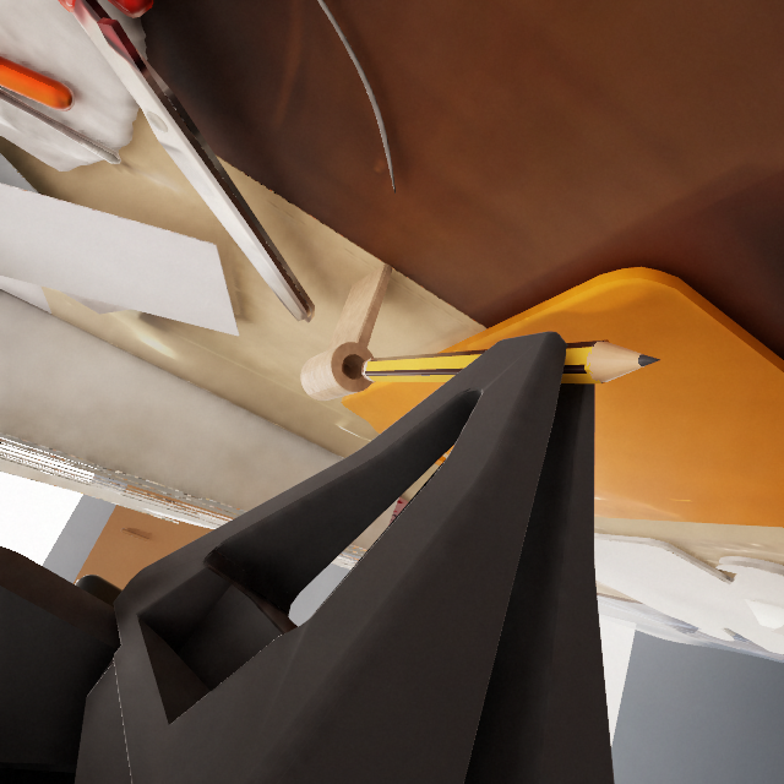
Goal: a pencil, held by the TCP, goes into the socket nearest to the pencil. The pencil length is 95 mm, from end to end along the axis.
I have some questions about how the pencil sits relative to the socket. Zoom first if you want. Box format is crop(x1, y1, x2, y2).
crop(310, 300, 440, 430)
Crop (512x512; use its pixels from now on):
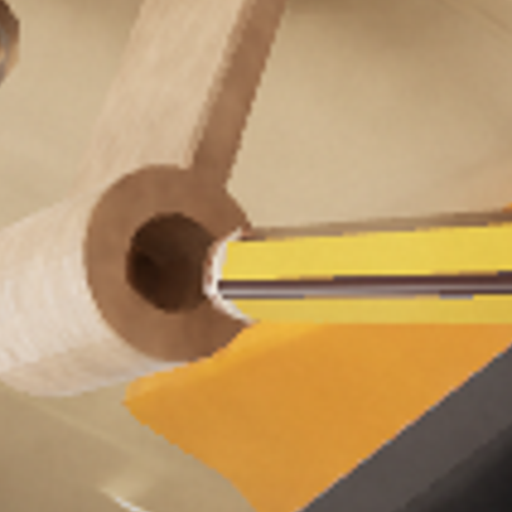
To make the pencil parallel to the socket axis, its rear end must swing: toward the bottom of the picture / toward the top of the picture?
Up
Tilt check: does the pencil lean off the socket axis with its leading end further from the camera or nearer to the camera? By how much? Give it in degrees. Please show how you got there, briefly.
Leading end at (237, 275)
30 mm back along its center line: (443, 268)
If it were straight, that would be at (466, 199)
The difference has a component of 40.0 px nearer to the camera
At about 13.24 px/mm, that's 40.0 / 13.24 = 3.0 mm
Its rear end leans asin(3.0 / 30) = 6° that way, so its leading end points further from the camera
So: 6° further
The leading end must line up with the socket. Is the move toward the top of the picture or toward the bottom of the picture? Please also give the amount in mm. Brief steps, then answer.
Leading end at (237, 275), socket at (174, 262)
Gap along the axis ≈ 8.6 mm
Pushed straight in, it lands at (184, 292)
Its miss has a component of 31.3 px toward the bottom of the picture
Scale that way ≈ 13.0 px/mm
Offset = 31.3 / 13.0 = 2.4 mm
So: 2.4 mm up
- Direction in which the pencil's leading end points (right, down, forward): [-0.46, -0.02, 0.89]
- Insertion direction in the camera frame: [-0.51, 0.12, 0.85]
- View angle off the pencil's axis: 25°
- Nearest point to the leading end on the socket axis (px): (226, 244)
